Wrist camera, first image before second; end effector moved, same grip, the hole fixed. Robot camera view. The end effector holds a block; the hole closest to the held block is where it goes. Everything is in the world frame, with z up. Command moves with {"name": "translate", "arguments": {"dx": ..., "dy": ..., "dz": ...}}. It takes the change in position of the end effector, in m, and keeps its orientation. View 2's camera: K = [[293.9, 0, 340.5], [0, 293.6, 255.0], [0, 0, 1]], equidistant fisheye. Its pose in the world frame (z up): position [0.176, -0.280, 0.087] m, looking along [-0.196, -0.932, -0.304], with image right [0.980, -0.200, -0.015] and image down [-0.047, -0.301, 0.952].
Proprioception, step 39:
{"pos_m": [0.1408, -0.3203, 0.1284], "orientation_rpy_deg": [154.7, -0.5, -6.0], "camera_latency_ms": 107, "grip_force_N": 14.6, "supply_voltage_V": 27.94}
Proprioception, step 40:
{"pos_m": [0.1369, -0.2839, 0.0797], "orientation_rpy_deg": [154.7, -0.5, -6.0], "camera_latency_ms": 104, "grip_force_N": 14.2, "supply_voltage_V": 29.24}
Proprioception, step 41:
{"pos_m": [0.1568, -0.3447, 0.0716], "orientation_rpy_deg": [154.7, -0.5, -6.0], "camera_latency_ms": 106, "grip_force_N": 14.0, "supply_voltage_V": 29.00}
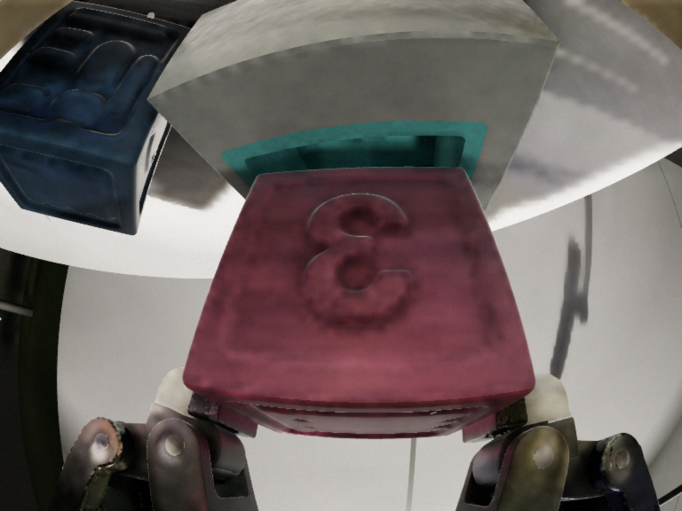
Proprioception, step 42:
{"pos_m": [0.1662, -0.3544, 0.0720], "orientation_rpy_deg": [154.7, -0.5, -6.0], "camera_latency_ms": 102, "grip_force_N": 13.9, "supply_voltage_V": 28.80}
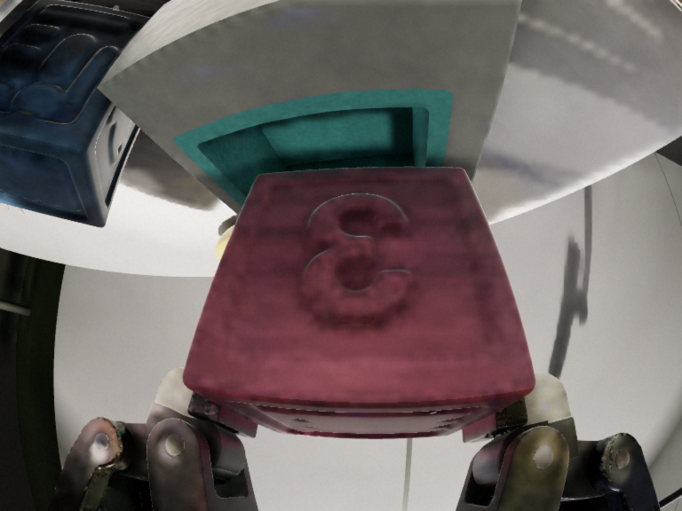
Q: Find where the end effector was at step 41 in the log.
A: [0.1568, -0.3447, 0.0716]

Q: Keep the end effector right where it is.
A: {"name": "translate", "arguments": {"dx": 0.0000, "dy": 0.0000, "dz": 0.0000}}
